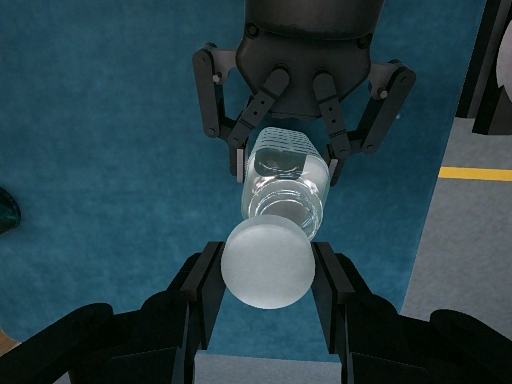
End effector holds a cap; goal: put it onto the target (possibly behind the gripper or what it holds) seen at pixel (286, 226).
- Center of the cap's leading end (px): (267, 255)
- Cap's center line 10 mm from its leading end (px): (267, 267)
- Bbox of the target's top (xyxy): [256, 199, 316, 251]
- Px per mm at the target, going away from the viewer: 1.6
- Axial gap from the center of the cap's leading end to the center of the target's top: 26 mm
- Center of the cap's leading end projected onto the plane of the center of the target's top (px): (269, 226)
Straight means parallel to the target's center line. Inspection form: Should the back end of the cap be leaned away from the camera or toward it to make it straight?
The back end should be leaned 7° away from the camera.
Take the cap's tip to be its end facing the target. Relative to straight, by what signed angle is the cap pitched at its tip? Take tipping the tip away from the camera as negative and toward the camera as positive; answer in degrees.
-7°
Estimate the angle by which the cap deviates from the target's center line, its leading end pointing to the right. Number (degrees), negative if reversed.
-1
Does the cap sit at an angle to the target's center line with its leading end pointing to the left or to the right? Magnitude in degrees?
1 degree left
